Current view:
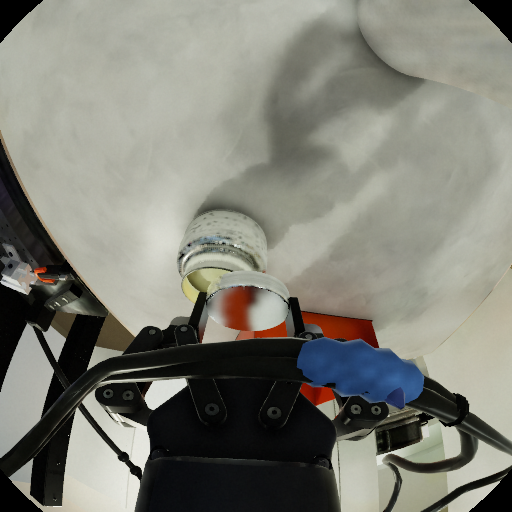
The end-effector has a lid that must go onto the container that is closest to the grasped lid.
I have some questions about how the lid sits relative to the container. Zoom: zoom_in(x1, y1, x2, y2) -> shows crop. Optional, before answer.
zoom_in(140, 180, 390, 430)
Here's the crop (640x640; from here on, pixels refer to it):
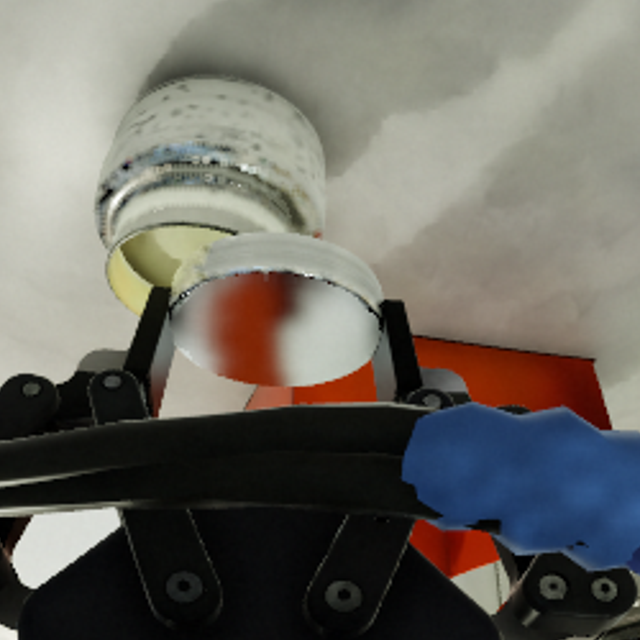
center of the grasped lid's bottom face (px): [276, 301]
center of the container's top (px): [197, 288]
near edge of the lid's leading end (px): [290, 231]
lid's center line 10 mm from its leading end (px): [275, 329]
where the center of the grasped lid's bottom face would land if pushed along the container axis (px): [277, 288]
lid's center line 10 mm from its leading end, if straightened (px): [275, 329]

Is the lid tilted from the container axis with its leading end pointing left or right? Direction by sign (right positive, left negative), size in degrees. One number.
0.6

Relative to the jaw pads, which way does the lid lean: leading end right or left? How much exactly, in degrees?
0.0°

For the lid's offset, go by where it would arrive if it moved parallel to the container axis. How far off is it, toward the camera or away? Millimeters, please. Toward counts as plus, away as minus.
+4 mm

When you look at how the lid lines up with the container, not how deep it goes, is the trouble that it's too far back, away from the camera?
No

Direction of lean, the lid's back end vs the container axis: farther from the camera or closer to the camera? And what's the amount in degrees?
closer, 0.4°
